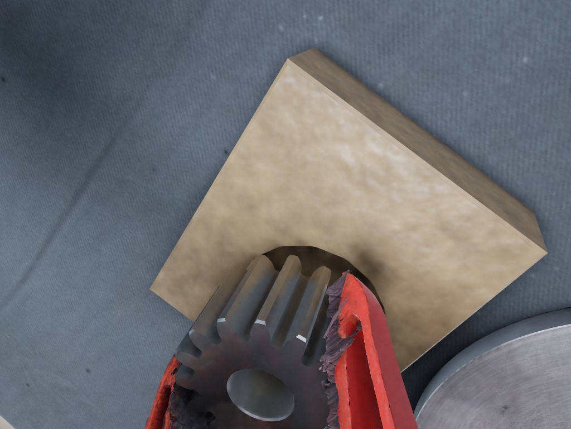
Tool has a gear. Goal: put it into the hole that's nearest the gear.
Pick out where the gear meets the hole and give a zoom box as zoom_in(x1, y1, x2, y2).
zoom_in(210, 119, 520, 429)
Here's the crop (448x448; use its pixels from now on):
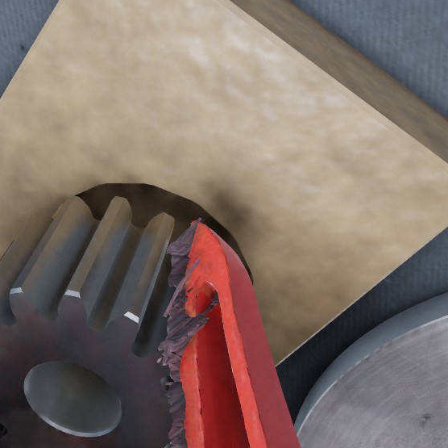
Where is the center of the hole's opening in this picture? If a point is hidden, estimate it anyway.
(141, 281)
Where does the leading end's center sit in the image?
(116, 291)
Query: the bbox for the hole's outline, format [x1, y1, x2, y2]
[38, 183, 252, 369]
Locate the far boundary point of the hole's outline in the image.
(105, 353)
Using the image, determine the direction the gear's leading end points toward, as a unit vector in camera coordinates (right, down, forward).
[0.28, -0.46, 0.84]
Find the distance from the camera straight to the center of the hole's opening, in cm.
13.8 cm
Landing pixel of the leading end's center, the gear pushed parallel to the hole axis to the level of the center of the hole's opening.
(131, 261)
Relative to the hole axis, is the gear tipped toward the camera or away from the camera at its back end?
Away
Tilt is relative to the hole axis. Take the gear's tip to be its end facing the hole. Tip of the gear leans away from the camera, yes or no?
No
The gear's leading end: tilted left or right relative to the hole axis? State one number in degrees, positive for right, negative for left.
-3
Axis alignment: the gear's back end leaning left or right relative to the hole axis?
Right
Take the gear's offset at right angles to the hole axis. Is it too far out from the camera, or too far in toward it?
Too far in toward the camera, 3.2 mm.
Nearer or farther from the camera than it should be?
nearer
